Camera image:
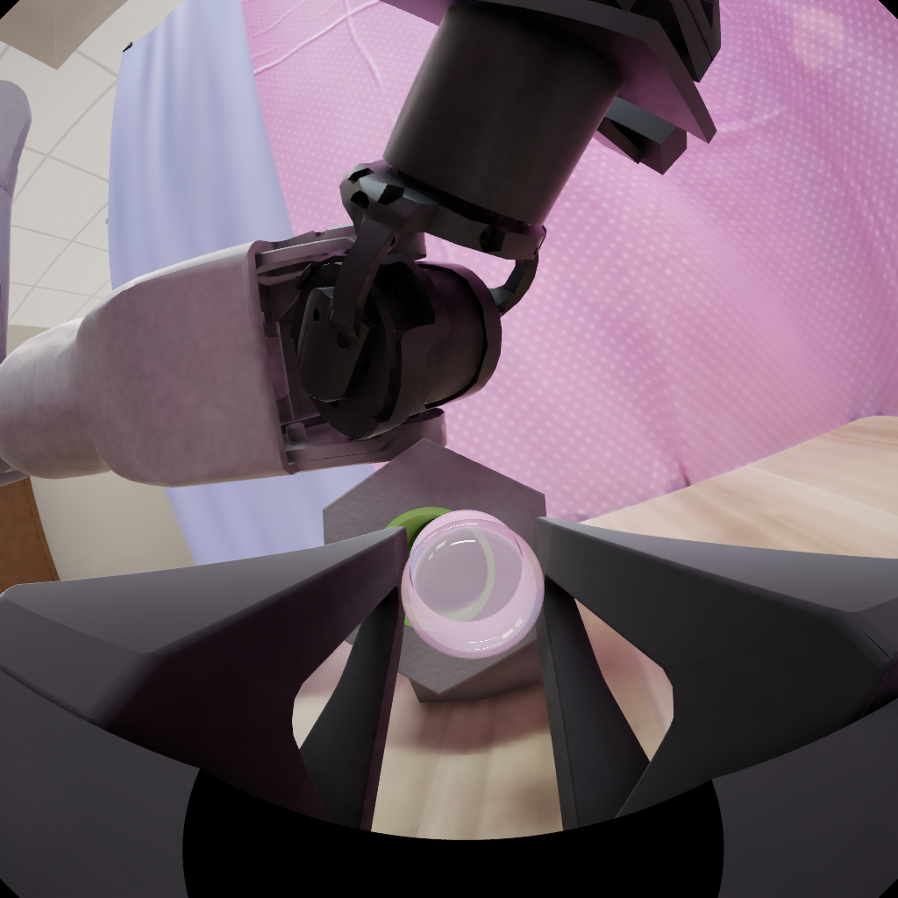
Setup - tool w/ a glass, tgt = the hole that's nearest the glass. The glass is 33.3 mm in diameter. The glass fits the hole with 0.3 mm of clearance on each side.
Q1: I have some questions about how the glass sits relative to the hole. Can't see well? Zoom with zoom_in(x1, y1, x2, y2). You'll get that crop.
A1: zoom_in(300, 370, 670, 740)
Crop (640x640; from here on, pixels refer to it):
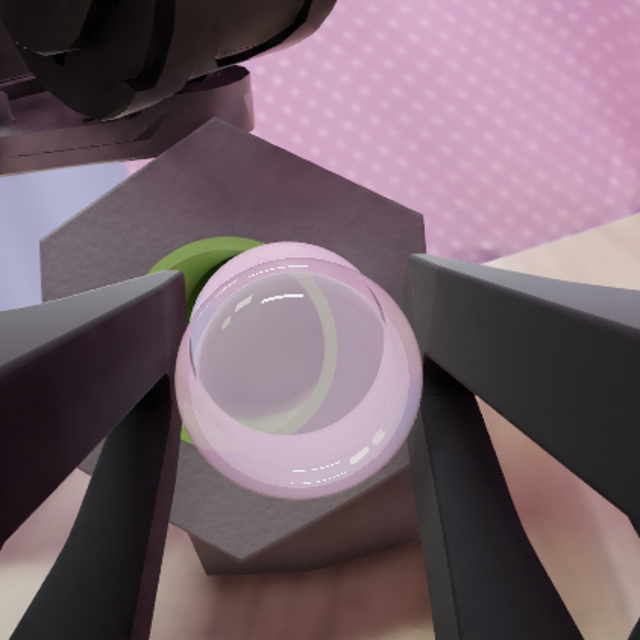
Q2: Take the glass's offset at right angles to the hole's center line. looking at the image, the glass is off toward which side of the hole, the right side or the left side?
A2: the right side
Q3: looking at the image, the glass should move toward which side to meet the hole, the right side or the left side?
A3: the left side
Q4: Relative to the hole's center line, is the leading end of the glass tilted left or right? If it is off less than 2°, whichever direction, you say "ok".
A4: left
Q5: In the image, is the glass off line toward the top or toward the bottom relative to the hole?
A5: Toward the top
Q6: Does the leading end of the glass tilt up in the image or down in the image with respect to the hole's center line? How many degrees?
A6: down, 2°
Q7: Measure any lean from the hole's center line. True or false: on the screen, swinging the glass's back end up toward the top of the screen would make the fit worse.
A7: True
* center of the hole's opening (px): (226, 346)
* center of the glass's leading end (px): (287, 341)
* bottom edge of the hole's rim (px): (227, 440)
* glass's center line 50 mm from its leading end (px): (295, 378)
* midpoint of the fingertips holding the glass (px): (293, 313)
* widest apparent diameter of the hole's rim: 193 px
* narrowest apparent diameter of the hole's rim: 186 px
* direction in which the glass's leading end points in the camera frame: [0.02, 0.20, 0.98]
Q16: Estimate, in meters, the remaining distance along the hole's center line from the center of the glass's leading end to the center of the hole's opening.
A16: Hard to tell when looking along the axis: roughly 0.0000 to 0.0070 m. A look from the side would settle it.
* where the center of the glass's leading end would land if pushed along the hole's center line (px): (290, 338)
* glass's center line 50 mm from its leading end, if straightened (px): (222, 393)
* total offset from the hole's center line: 0.0113 m
